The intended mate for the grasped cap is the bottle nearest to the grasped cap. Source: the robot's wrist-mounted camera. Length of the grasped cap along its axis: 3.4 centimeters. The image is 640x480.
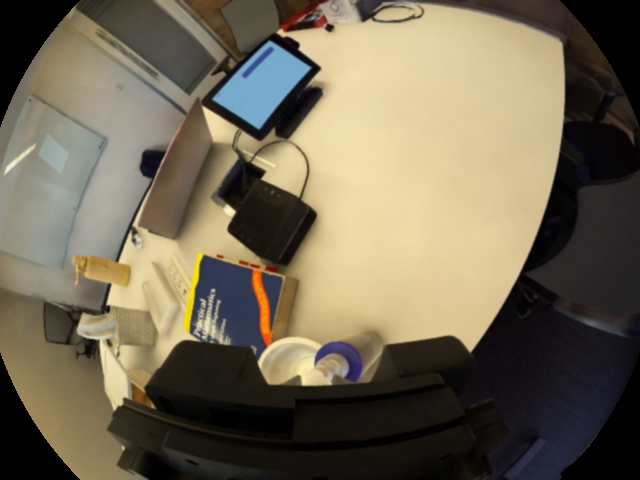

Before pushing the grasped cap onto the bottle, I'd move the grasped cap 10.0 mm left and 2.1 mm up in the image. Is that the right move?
Not yet. Swing the grasped cap's back end 24 degrees left and 9 degrees down in the image, pivoting on its leading end. Then make that move, and push it straight on.
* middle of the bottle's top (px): (315, 379)
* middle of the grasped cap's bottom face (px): (317, 389)
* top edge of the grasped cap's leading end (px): (317, 375)
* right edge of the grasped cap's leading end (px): (332, 390)
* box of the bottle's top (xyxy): [305, 369, 325, 388]
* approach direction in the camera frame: [0.40, 0.27, 0.87]
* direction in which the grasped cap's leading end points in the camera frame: [-0.01, 0.43, 0.90]
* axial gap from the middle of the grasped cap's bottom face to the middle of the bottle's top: 17.5 mm
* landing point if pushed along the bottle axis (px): (326, 382)
